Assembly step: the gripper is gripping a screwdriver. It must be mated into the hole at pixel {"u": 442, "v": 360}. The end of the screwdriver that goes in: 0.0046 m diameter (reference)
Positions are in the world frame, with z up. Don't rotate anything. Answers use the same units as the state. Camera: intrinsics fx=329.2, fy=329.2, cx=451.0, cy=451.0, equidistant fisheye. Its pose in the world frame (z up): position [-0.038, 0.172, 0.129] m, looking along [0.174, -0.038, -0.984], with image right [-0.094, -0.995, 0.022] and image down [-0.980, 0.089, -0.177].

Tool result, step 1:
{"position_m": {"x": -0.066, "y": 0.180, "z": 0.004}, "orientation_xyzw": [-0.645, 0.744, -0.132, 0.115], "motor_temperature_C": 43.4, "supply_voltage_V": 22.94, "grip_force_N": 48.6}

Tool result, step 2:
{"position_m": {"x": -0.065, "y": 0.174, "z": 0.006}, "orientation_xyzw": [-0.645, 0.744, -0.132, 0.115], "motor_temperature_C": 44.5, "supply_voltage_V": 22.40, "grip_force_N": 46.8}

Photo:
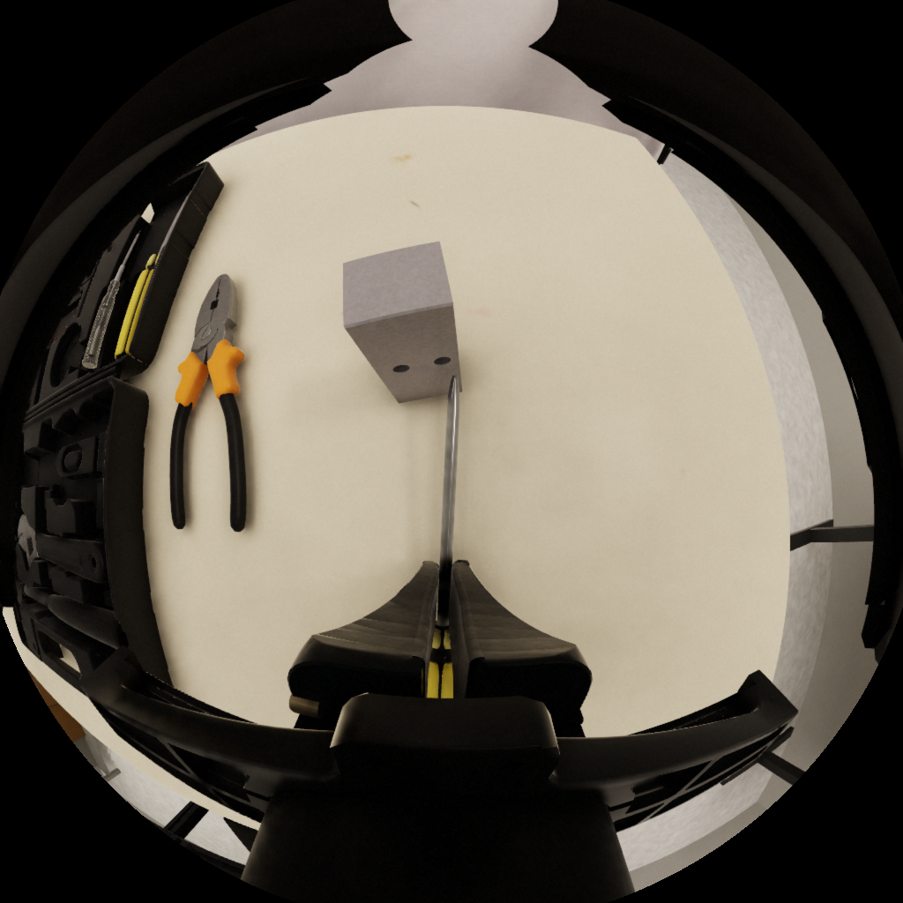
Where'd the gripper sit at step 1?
{"x": -0.066, "y": 0.180, "z": 0.004}
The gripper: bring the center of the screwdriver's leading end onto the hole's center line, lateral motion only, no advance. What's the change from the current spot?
{"x": 0.000, "y": 0.004, "z": 0.009}
